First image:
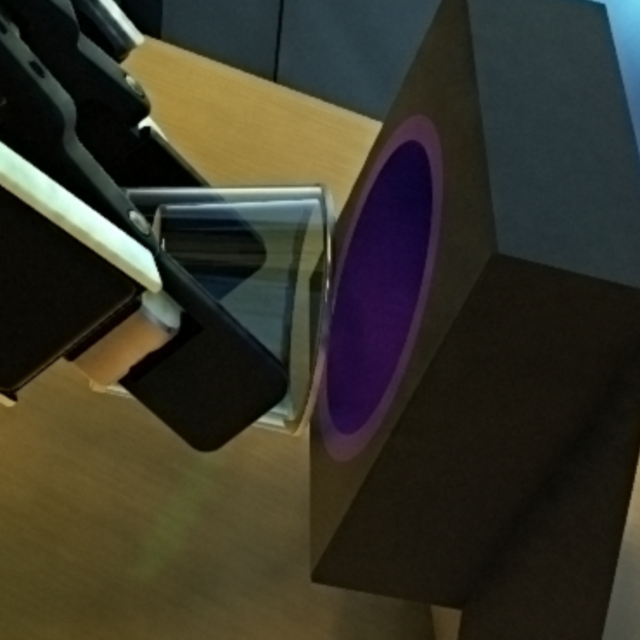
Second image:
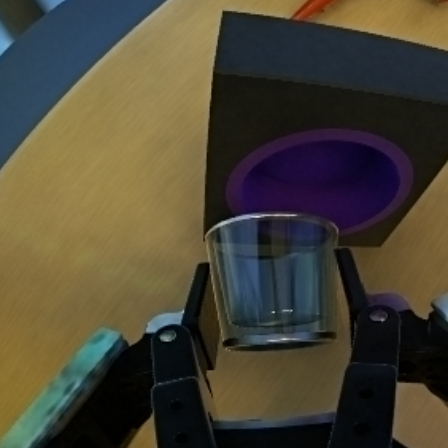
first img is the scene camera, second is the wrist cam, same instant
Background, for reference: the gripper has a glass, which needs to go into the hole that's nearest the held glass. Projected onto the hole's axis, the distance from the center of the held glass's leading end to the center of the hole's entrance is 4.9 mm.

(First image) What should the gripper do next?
Swing the glass's tail end 7° up in the image and 4° closer to the camera, pivoting on its leading end. Move the glass 7.1 mm up in the image and 25.1 mm closer to the camera. Then slide it straight in.
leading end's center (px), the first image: (310, 309)
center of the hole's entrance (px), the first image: (376, 286)
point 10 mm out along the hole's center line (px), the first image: (324, 273)
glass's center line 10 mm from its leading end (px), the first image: (259, 304)
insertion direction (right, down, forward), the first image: [0.93, 0.24, 0.29]
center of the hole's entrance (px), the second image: (321, 195)
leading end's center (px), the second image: (271, 237)
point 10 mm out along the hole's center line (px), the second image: (324, 220)
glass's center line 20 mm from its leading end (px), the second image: (275, 290)
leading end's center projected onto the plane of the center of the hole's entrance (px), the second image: (271, 226)
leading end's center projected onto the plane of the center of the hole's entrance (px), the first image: (334, 314)
